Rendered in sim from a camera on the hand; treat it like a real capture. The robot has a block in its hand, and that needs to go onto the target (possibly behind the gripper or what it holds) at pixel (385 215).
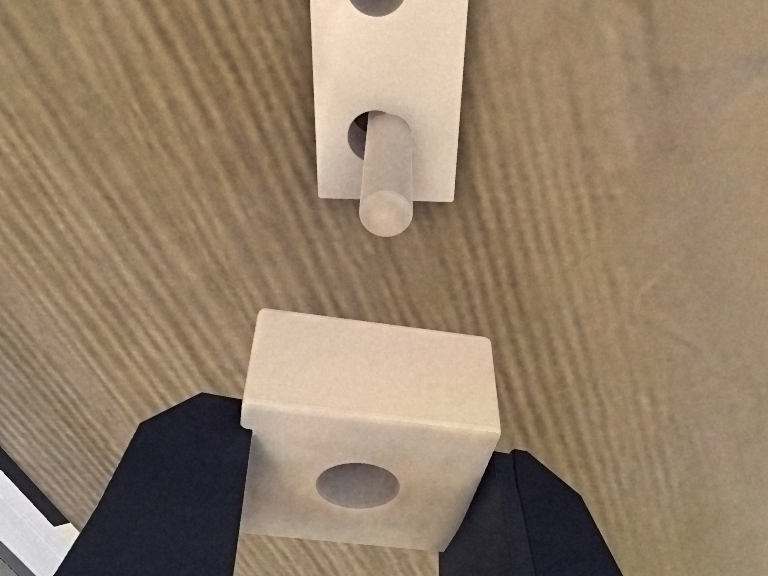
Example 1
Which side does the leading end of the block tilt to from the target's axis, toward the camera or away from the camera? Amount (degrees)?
toward, 10 degrees
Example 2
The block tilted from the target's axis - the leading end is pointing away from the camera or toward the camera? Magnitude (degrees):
toward, 10 degrees
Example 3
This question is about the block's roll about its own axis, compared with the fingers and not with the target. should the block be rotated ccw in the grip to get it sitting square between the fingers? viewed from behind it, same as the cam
no
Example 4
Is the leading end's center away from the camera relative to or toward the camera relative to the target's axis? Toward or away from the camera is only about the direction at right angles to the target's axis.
away
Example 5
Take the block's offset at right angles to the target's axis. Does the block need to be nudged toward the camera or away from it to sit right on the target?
Toward it
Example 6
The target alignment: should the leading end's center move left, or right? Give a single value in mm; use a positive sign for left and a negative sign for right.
-2.5
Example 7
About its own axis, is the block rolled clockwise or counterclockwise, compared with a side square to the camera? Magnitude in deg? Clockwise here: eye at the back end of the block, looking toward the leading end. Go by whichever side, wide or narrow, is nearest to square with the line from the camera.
clockwise, 7 degrees
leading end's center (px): [360, 391]
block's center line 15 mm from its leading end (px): [356, 487]
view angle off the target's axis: 29 degrees
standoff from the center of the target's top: 35.9 mm
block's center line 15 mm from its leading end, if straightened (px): [355, 474]
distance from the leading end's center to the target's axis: 8.2 mm
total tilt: 10 degrees
